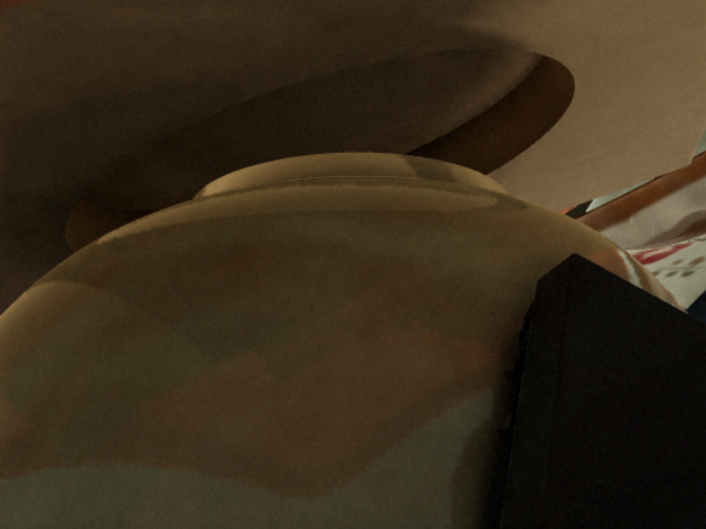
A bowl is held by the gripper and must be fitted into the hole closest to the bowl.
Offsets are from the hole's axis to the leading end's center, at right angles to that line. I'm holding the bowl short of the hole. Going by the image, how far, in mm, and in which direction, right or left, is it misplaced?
0.6 mm, right
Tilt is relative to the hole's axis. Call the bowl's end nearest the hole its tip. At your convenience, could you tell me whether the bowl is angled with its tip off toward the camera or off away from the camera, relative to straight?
Away
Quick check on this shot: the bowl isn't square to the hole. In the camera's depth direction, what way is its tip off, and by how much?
Away from the camera, 5°
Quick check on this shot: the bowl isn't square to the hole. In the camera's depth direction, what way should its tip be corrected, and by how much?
Toward the camera, 5°
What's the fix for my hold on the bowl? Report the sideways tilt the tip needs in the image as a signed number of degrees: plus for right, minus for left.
-16°
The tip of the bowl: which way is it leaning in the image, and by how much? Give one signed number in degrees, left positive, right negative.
-16°
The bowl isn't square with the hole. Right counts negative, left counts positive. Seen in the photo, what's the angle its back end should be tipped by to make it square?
-16°
